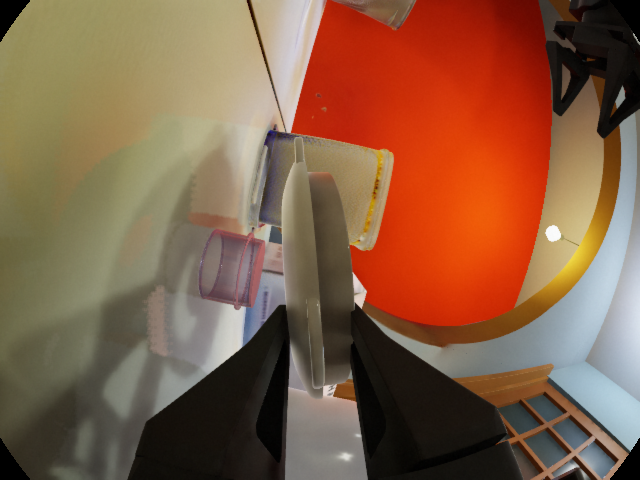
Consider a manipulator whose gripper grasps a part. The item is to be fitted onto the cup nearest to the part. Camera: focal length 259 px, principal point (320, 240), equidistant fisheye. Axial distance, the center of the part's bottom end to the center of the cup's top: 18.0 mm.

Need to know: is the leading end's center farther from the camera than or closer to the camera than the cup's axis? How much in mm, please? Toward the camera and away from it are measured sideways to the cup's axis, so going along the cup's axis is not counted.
Unclear from this view: probably between 6.0 mm closer and 18.0 mm farther. I'd look again from closer, or from another side.
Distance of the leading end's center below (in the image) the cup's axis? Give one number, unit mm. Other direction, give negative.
0.4
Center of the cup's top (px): (258, 274)
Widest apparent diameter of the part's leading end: 185 px
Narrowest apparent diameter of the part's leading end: 8 px
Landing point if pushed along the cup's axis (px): (258, 275)
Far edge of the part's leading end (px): (290, 280)
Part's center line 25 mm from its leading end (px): (330, 277)
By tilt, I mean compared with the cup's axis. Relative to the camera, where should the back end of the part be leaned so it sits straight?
Away from the camera
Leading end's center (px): (288, 280)
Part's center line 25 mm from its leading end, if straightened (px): (329, 288)
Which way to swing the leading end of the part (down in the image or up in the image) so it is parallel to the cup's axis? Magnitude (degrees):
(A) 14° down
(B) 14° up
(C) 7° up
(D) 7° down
B
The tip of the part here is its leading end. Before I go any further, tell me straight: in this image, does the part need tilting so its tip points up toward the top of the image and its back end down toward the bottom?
Yes
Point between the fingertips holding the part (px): (317, 314)
